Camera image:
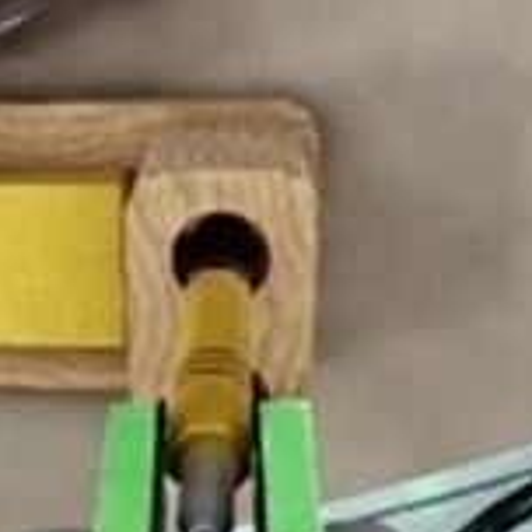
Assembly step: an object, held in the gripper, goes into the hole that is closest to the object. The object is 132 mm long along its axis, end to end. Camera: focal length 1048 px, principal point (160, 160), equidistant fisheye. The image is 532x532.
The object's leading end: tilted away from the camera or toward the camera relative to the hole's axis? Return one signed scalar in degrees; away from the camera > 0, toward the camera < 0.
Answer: -1
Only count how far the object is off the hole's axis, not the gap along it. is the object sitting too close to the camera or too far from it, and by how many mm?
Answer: too close to the camera, 4 mm
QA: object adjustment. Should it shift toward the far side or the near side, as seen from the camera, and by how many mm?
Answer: Far side, 4 mm
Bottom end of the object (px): (219, 285)
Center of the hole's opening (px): (220, 259)
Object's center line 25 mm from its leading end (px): (216, 331)
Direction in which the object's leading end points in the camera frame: [0.07, -0.24, 0.97]
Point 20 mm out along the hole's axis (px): (218, 287)
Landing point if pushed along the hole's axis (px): (221, 244)
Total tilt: 1°
